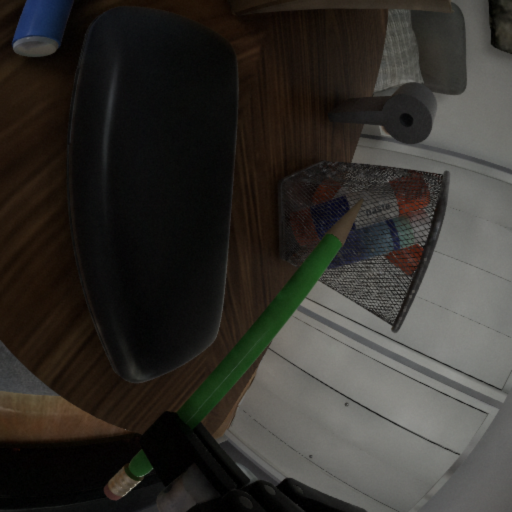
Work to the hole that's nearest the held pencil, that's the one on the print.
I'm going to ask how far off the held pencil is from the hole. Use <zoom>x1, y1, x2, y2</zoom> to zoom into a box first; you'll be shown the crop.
<zoom>280, 70, 490, 280</zoom>
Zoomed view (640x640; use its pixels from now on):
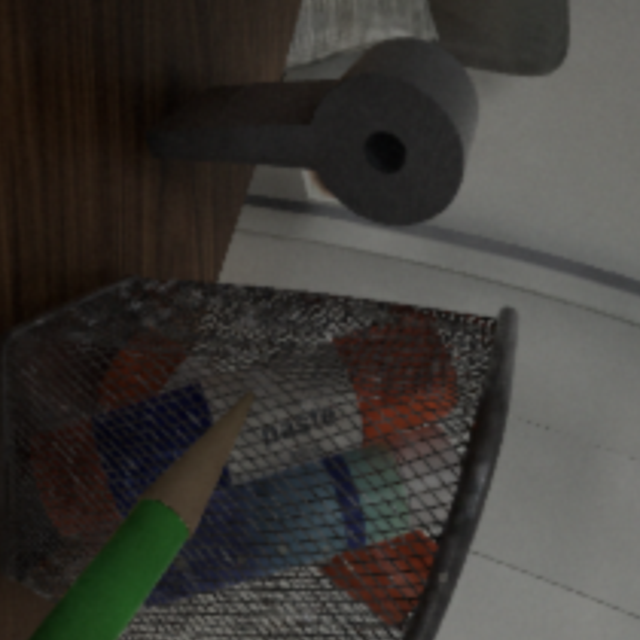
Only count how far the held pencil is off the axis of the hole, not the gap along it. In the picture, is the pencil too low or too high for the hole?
It's too high in the picture.
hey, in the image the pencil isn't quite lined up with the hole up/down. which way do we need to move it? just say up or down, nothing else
down
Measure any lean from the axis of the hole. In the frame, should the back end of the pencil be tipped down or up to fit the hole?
up
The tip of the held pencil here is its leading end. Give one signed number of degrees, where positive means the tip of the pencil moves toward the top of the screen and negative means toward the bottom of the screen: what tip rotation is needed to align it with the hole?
-12
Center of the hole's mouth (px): (385, 152)
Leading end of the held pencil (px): (251, 394)
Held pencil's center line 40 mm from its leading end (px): (99, 605)
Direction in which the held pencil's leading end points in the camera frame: [0.63, -0.75, 0.20]
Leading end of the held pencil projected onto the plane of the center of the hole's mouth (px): (394, 149)
